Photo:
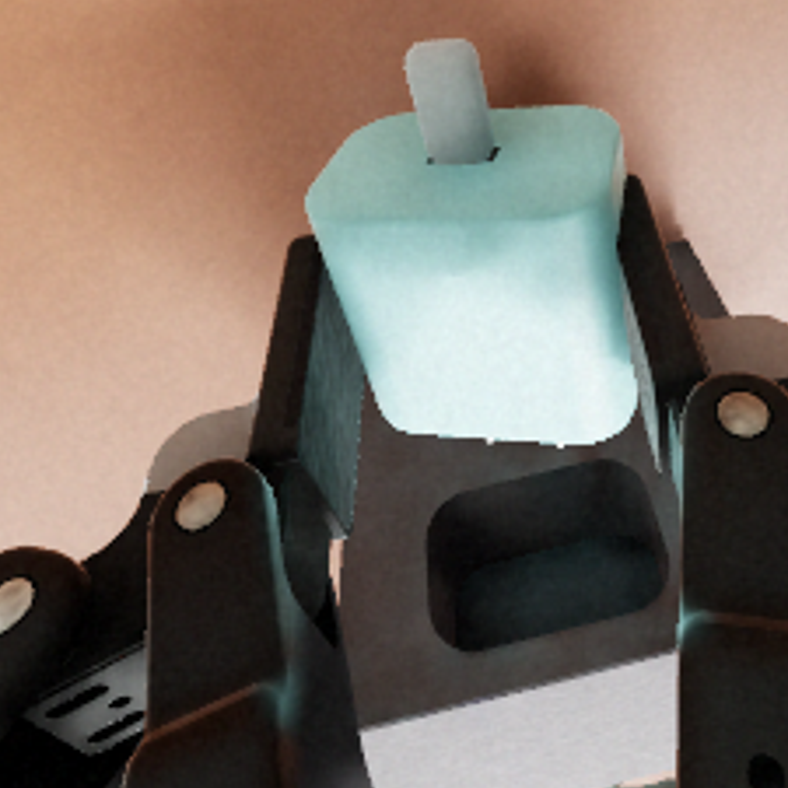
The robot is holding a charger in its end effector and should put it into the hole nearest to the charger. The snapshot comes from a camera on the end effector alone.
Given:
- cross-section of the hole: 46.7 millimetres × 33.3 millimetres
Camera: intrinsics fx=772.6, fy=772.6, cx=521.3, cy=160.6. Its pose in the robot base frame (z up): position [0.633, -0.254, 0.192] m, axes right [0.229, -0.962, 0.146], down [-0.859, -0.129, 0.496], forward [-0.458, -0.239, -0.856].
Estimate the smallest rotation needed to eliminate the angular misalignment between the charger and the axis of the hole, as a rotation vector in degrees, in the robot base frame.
[0, 0, 0]
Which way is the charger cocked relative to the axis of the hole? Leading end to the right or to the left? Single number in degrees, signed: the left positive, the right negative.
1
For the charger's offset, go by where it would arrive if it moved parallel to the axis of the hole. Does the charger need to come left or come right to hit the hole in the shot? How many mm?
Left, 2.6 mm
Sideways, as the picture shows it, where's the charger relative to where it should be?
Too far right
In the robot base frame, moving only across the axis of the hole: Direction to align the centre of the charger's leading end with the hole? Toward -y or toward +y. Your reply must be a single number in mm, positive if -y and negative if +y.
-2.3
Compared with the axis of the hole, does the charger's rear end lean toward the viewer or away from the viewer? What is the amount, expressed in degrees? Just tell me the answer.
0°
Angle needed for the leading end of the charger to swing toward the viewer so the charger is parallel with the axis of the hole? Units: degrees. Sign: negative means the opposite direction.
0
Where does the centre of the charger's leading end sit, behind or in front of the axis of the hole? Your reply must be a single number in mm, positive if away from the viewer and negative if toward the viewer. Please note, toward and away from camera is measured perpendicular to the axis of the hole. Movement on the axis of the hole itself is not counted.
0.7
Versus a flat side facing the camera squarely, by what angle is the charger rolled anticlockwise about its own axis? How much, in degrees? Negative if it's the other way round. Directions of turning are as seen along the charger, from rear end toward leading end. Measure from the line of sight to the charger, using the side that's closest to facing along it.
-22
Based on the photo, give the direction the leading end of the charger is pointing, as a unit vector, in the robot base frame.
[-0.92, -0.39, 0.01]
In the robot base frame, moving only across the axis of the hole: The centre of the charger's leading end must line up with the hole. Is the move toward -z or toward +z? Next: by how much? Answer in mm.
0.8 mm +z
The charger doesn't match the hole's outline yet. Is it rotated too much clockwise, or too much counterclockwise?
It's rotated too much clockwise.
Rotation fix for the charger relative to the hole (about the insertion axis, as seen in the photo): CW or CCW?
CCW
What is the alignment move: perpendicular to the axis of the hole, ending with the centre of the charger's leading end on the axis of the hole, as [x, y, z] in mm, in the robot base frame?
[-1.0, 2.3, 0.8]
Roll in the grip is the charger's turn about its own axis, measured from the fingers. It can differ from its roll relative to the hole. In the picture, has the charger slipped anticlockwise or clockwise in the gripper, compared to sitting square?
clockwise
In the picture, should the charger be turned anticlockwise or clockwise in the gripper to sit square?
anticlockwise
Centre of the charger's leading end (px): (527, 432)
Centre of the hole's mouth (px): (542, 546)
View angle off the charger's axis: 40°
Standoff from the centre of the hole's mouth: 32.3 mm
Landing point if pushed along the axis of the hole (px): (554, 539)
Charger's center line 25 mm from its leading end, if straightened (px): (502, 329)
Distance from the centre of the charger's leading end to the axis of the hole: 2.7 mm
